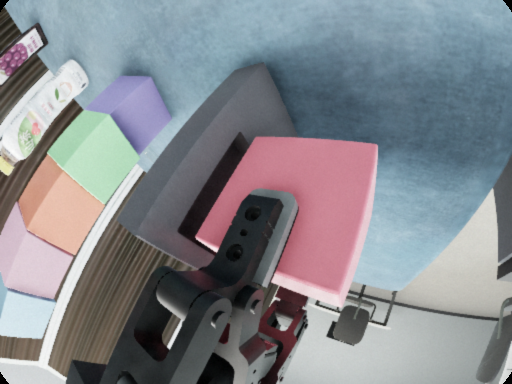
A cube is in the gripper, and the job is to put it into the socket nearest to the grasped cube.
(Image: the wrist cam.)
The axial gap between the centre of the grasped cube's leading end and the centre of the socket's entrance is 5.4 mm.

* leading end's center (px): (252, 212)
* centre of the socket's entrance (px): (241, 208)
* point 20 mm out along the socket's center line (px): (267, 214)
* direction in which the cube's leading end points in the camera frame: [-0.82, -0.18, 0.54]
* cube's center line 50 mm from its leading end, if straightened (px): (325, 229)
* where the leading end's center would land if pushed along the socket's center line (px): (245, 211)
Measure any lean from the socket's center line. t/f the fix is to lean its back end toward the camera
true
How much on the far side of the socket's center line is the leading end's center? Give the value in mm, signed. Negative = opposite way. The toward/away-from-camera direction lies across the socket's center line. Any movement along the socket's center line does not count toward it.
4.8
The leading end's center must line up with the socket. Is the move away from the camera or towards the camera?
towards
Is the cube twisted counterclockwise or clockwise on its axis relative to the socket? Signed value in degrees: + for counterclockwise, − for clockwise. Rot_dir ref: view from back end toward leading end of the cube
0
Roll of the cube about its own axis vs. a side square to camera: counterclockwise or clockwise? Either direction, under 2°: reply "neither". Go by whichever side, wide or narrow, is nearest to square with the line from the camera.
clockwise
